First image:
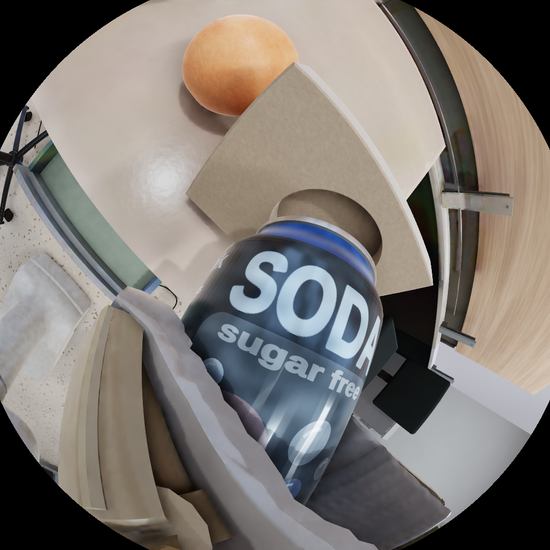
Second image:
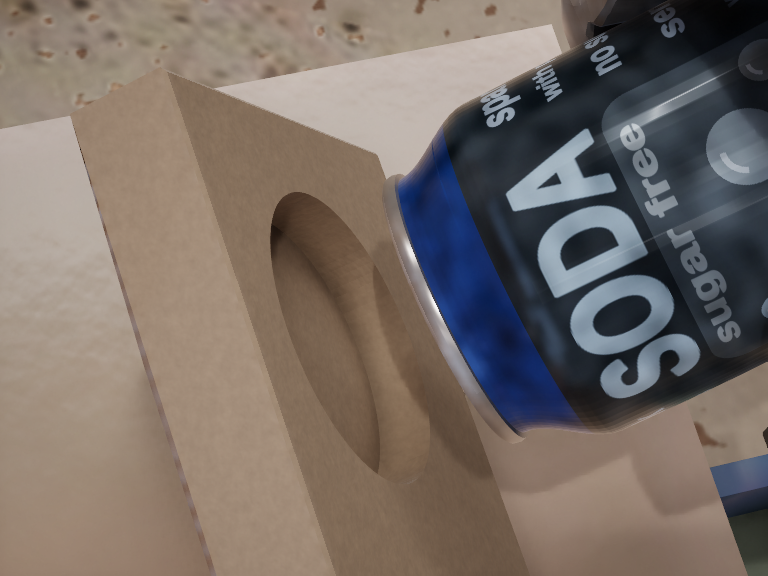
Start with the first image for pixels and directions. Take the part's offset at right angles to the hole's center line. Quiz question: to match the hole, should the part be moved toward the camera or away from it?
Away from it

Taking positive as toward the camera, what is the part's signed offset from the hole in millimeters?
+5.3 mm

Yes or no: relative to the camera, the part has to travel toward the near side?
No

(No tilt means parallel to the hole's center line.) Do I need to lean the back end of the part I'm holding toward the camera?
Yes.

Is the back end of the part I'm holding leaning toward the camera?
No.
